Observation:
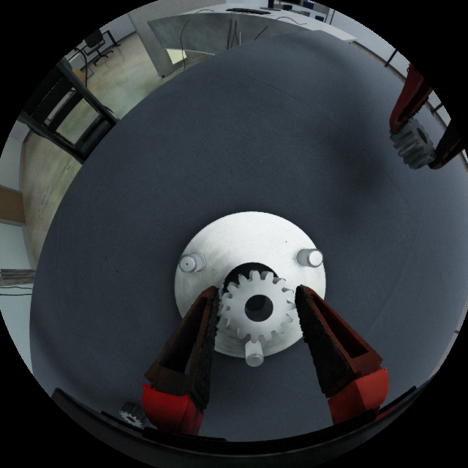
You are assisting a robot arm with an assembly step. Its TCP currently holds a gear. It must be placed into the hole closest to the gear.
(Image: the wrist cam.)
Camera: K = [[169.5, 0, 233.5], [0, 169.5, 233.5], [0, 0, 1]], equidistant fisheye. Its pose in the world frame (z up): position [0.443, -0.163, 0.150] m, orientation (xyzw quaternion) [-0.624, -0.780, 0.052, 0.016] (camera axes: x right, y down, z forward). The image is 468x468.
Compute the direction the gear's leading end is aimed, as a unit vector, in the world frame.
[0.12, 0.01, -0.99]
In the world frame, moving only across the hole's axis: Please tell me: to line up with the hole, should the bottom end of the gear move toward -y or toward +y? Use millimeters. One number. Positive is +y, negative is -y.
0.3
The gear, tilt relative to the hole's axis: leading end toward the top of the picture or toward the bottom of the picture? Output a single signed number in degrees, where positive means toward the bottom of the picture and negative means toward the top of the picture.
7
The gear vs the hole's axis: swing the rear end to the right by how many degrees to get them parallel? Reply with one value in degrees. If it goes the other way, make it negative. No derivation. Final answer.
-1
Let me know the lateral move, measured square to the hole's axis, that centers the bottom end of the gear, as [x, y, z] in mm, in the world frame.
[0.5, 0.3, 0.0]
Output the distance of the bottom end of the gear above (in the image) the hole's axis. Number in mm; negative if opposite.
0.5
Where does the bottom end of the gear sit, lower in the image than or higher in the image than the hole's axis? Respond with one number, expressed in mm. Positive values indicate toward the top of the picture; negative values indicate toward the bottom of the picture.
0.5
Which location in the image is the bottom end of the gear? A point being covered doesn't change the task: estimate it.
[254, 300]
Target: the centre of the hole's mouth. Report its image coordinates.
[252, 292]
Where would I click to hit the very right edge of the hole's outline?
[281, 290]
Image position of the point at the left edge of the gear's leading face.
[223, 300]
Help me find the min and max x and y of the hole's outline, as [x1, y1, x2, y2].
[222, 262, 281, 318]
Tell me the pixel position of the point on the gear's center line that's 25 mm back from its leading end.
[259, 308]
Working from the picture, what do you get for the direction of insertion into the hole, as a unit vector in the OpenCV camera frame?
[0.04, 0.10, 0.99]
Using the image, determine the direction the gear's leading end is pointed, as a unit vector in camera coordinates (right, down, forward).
[0.02, 0.22, 0.98]
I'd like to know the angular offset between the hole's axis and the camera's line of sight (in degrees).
14°
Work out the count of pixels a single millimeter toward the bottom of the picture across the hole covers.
1.1
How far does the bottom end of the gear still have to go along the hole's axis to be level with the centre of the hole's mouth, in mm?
Can't tell exactly when looking along the axis: about 18 to 33 mm. A look from the side would settle it.
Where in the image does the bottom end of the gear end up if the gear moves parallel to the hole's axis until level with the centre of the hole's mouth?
[252, 291]
